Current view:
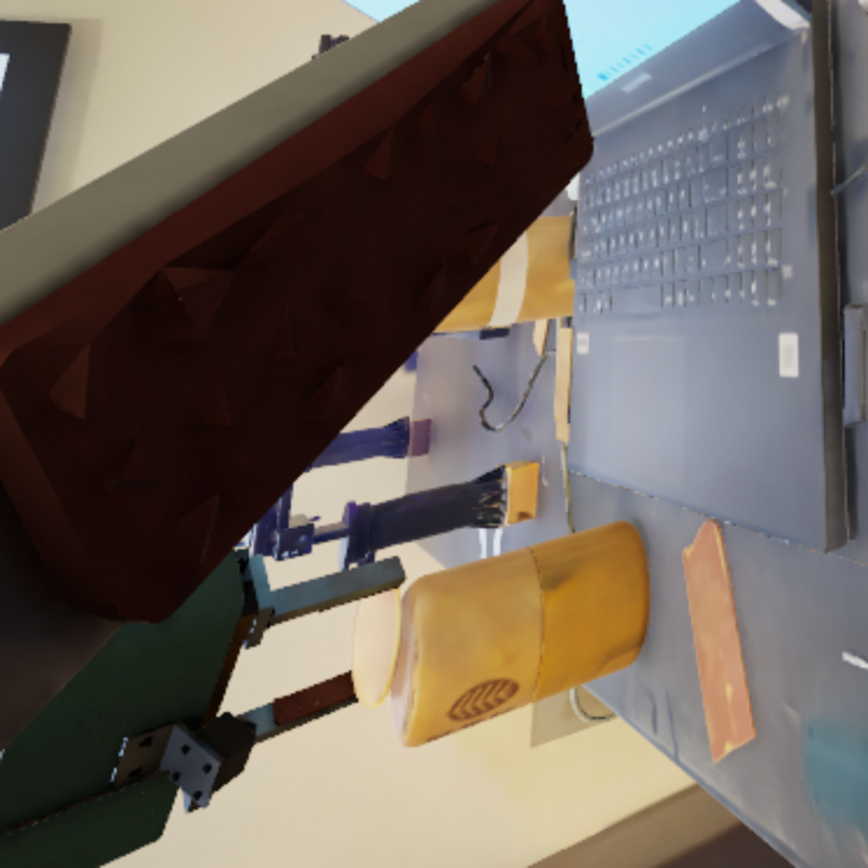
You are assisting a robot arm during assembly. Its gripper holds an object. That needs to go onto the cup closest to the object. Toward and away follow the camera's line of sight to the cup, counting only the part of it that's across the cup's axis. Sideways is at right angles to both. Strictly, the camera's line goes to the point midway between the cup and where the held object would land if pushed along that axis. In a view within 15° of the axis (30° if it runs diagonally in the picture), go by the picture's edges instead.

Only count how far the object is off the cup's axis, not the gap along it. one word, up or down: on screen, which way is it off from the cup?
up
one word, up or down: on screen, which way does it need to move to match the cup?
down
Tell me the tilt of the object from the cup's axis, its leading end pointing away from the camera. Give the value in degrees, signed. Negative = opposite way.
10
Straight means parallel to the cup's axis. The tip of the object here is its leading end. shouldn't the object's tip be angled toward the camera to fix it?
yes
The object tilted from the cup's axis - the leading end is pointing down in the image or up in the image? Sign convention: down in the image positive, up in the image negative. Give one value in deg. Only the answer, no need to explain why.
-1
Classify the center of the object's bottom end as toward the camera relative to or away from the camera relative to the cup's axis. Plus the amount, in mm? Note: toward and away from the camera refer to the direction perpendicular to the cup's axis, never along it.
Hard to tell from this view: somewhere between 8.0 mm toward and 22.0 mm away. A closer look or another angle would help.
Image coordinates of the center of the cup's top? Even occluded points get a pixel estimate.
(400, 664)
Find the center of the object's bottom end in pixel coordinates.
(379, 634)
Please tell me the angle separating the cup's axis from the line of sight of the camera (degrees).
81°
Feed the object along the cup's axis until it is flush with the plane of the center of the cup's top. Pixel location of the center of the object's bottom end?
(397, 628)
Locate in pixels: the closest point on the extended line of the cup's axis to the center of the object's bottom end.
(381, 670)
